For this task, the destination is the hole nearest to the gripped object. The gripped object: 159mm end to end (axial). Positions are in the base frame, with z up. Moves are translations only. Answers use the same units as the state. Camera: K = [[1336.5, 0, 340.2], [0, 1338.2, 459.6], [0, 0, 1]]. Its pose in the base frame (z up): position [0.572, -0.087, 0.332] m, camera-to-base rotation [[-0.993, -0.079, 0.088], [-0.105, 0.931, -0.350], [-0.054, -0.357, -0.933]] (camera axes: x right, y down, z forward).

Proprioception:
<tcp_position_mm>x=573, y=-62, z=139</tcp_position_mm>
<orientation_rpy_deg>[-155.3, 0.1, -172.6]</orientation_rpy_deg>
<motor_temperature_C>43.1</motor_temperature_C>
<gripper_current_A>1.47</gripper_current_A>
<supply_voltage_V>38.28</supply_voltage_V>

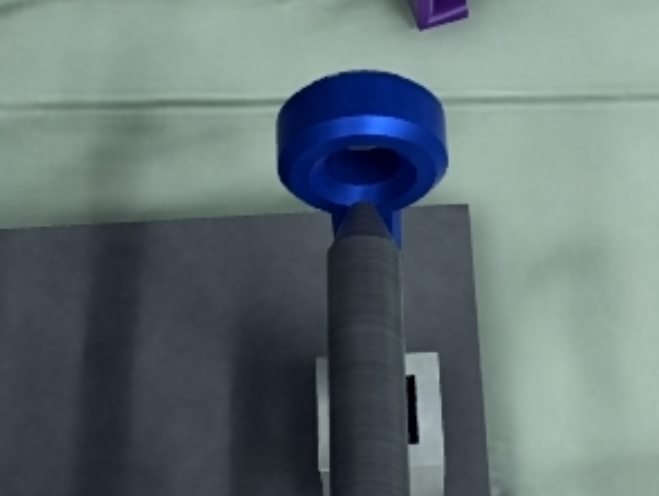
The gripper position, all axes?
x=573, y=-62, z=139
